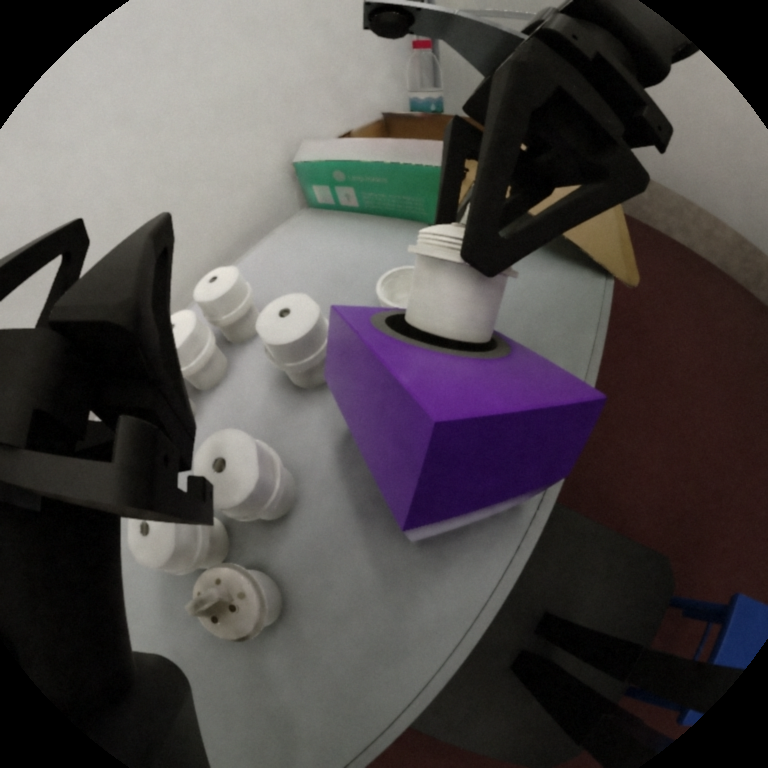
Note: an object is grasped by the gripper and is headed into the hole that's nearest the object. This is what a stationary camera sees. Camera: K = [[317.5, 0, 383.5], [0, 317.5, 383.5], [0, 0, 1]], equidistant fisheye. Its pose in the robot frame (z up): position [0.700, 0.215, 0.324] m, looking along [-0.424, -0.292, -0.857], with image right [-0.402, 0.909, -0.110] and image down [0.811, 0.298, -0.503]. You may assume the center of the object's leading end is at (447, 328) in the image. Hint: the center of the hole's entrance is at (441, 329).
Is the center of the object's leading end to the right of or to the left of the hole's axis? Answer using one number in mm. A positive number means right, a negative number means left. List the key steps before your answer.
Leading end at (447, 328), hole at (441, 329)
Gap along the axis ≈ 1.2 mm
Pushed straight in, it lands at (447, 330)
Its miss has a component of 5.5 px right
Scale that way ≈ 2.2 px/mm
Offset = 5.5 / 2.2 = 2.5 mm
Answer: 2.5
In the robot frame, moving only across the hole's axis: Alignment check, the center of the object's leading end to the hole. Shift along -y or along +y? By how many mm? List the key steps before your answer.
Move right ≈ -2.5 mm, along [-0.13, 0.99, -0.10]
Move to the far side ≈ -0.8 mm, along [-0.79, -0.17, -0.59]
y: -2.5 × 0.99 + -0.8 × -0.17 = -2.3 mm
Answer: 2.3 mm -y
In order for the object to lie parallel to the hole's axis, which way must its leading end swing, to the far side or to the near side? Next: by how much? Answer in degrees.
2° to the far side
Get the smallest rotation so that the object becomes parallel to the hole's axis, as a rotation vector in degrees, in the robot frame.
[1, 2, 0]
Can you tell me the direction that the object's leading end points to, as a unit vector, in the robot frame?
[0.62, -0.01, -0.78]
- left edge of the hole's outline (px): (386, 317)
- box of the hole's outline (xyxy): [385, 313, 497, 352]
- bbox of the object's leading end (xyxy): [404, 315, 490, 343]
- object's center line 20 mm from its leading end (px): (457, 285)
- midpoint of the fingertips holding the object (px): (455, 261)
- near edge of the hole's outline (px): (437, 346)
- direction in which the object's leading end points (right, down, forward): [-0.17, 0.89, 0.41]
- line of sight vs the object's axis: 78°
